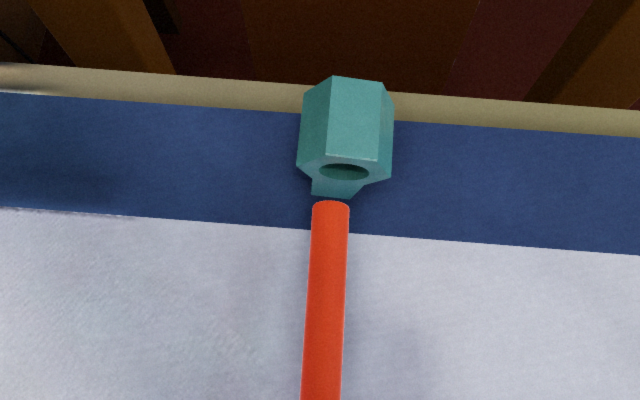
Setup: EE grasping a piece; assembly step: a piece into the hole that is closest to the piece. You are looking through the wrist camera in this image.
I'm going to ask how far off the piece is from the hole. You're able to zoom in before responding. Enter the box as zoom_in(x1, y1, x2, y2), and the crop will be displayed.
zoom_in(260, 90, 490, 320)
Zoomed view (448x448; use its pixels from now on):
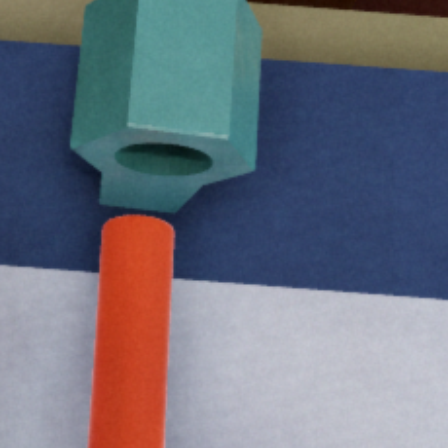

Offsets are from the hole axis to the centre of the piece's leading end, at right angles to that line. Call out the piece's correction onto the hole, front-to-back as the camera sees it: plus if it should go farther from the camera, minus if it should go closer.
-5.3 mm

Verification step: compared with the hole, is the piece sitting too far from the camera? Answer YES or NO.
YES

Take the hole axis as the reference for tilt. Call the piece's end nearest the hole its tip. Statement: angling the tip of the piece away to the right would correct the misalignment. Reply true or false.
true

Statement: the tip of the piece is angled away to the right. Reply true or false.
false

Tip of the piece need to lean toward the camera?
Yes

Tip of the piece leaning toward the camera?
No

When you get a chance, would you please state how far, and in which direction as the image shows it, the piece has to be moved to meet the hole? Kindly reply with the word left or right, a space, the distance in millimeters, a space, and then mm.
right 3.4 mm

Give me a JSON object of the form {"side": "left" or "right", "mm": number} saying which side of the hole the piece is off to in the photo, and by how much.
{"side": "left", "mm": 3.4}

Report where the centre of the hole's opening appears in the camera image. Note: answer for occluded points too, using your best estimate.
[163, 160]

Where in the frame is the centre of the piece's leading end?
[138, 225]

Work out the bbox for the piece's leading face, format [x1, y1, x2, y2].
[102, 213, 174, 237]

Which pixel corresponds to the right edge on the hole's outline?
[213, 164]

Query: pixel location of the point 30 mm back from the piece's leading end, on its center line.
[128, 399]

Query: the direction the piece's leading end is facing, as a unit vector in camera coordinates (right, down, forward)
[0.06, -0.94, 0.34]

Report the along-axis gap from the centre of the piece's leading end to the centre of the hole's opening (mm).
10.6 mm

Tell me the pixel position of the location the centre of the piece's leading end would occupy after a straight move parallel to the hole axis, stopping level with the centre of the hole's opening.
[143, 168]

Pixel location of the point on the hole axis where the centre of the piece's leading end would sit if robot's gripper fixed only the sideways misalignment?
[158, 219]
